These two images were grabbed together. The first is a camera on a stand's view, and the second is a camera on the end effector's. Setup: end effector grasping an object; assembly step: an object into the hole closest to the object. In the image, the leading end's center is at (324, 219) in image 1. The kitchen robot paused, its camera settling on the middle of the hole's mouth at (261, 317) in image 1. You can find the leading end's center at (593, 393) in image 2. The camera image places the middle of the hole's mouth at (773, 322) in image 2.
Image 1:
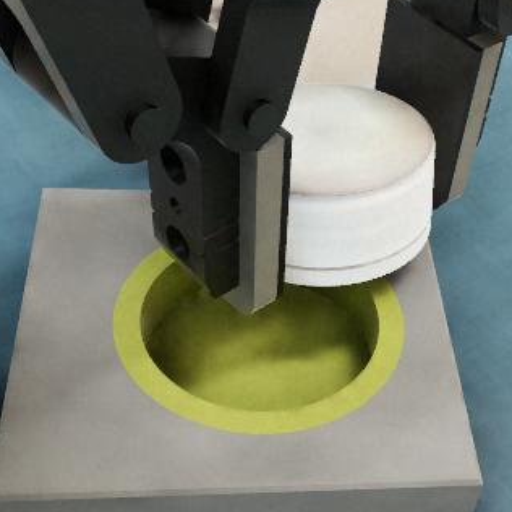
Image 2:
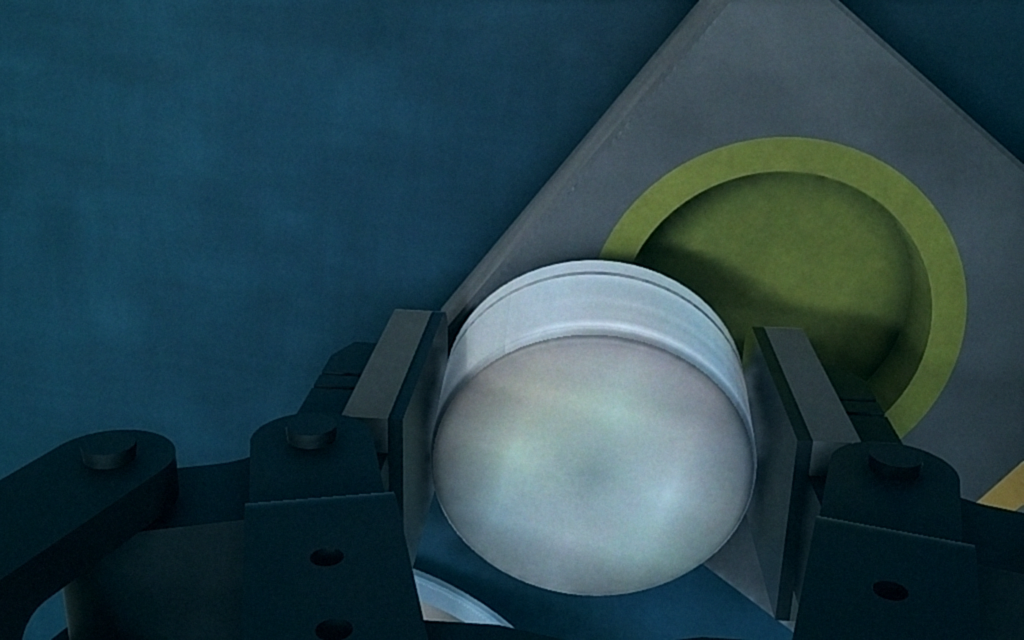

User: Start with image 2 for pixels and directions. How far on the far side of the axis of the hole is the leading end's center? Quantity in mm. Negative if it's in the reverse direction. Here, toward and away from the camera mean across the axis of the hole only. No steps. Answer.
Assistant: +4.8
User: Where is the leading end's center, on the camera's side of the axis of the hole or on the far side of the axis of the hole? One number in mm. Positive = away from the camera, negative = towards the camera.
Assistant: +4.8
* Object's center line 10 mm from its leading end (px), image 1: (323, 174)
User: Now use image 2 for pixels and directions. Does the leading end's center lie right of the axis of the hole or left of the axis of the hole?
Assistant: Left
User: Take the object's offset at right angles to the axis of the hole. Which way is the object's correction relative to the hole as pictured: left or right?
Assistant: Right
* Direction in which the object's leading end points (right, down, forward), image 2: [0.07, -0.48, 0.87]
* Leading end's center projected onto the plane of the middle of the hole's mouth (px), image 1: (322, 231)
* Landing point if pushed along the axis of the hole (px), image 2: (593, 384)
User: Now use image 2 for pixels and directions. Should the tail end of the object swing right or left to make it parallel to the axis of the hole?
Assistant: Right
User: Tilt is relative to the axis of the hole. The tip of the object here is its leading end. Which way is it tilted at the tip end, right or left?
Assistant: right
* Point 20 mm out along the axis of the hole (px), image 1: (265, 231)
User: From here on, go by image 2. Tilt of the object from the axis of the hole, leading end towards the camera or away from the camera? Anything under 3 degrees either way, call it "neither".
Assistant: Towards
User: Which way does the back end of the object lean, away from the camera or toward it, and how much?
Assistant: Away from the camera, 8 degrees.
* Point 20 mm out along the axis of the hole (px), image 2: (796, 382)
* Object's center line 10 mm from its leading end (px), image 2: (592, 435)
